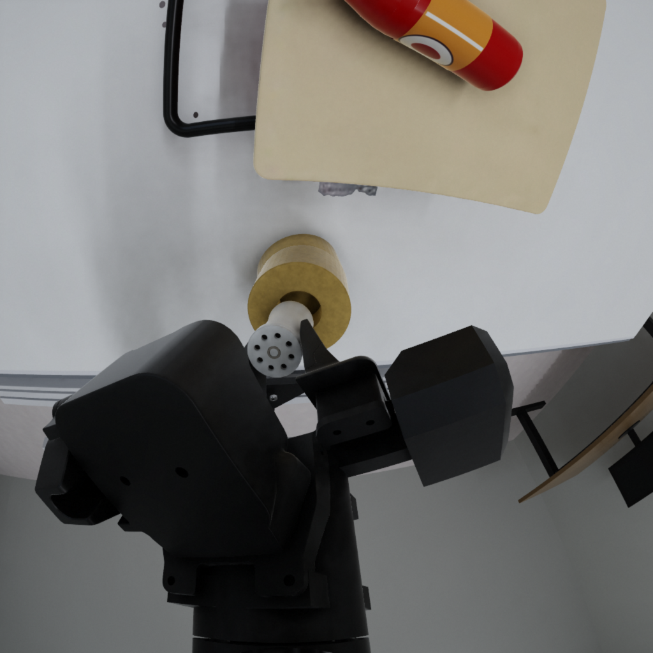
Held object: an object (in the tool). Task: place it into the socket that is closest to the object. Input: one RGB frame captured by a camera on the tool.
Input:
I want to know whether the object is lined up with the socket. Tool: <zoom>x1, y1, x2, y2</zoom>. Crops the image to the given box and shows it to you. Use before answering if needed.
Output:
<zoom>220, 250, 390, 420</zoom>
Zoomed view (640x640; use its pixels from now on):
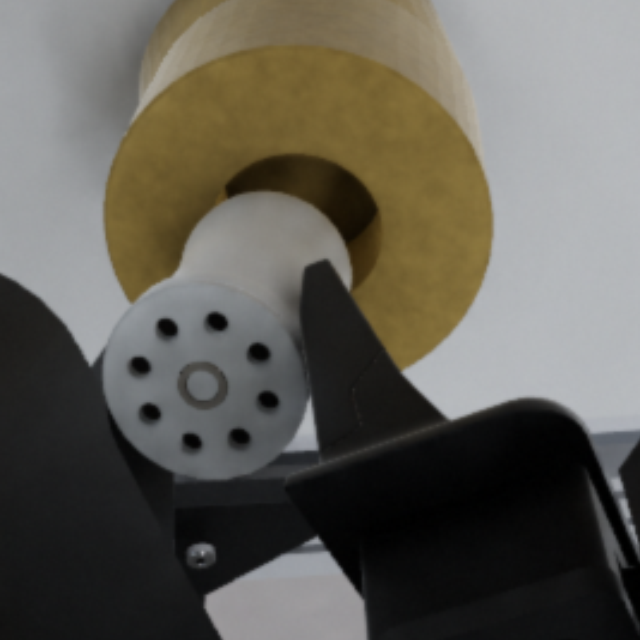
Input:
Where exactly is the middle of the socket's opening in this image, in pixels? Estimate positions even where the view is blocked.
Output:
[296, 233]
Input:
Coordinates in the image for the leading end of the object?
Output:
[268, 271]
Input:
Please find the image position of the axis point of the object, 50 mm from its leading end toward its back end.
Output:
[210, 371]
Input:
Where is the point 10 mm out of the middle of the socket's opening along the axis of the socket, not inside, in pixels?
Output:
[292, 259]
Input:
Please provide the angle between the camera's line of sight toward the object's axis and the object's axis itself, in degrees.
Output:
19°
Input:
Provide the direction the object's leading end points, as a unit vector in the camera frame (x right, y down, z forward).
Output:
[0.07, -0.30, 0.95]
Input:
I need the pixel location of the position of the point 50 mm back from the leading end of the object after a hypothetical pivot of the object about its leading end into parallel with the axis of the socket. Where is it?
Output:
[239, 435]
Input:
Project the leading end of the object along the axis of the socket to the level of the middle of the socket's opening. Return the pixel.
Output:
[270, 261]
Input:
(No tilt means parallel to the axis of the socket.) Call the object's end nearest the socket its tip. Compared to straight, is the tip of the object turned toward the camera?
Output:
No
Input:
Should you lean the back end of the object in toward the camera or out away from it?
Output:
away
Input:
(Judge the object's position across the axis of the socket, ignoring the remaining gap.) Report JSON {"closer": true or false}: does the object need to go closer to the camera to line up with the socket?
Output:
{"closer": true}
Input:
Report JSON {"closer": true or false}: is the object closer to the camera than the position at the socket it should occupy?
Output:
{"closer": false}
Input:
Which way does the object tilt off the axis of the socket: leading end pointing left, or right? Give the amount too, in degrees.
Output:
right, 6°
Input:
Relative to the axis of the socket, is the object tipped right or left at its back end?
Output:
left
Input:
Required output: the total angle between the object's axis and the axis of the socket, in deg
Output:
13°
